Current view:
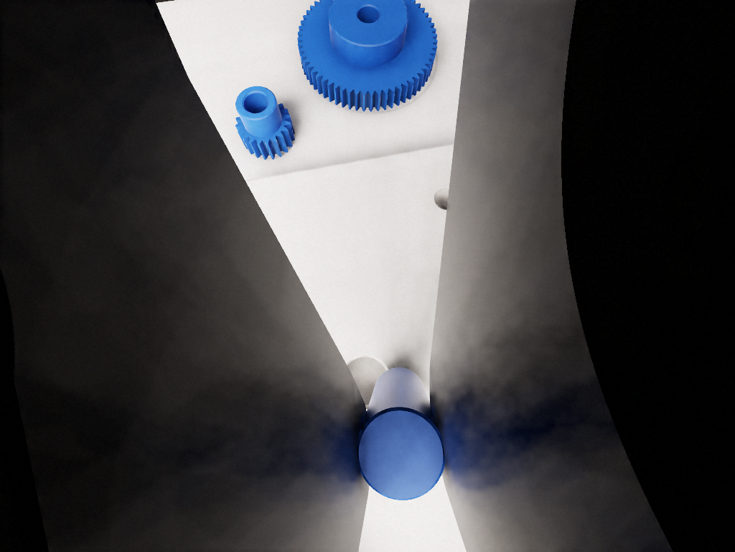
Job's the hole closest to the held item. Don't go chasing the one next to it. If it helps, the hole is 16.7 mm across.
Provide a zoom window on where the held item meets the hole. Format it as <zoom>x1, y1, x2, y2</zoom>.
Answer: <zoom>310, 310, 490, 490</zoom>
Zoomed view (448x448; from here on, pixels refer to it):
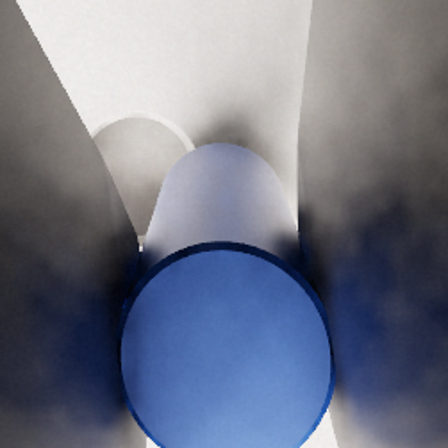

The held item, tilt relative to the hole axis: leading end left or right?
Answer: right

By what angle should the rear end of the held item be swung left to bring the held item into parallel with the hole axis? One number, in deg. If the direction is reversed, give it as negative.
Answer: -6

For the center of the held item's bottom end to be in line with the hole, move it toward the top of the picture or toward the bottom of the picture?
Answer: up

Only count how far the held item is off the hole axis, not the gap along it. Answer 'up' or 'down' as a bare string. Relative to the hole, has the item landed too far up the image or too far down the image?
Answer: down

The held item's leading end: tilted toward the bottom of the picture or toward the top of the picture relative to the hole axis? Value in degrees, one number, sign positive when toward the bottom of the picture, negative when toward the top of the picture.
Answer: -9

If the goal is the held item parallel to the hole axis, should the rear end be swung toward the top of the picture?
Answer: yes

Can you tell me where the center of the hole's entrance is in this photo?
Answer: [137, 178]

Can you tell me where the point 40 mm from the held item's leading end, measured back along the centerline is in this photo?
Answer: [223, 313]

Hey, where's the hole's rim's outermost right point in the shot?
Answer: [201, 178]

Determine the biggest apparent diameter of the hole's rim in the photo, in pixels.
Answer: 133 px

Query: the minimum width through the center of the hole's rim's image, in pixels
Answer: 126 px

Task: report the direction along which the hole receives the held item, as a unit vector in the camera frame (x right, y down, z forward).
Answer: [-0.02, 0.25, 0.97]

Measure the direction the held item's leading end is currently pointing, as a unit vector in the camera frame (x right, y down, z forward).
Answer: [0.08, 0.10, 0.99]

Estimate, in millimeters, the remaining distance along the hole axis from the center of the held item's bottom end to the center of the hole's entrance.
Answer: Hard to tell when looking along the axis: about 0 to 6 mm. A look from the side would help.

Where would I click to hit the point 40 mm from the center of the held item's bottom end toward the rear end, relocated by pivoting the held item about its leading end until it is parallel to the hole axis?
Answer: [273, 236]

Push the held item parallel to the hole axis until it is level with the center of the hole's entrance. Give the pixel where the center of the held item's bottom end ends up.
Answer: [219, 205]
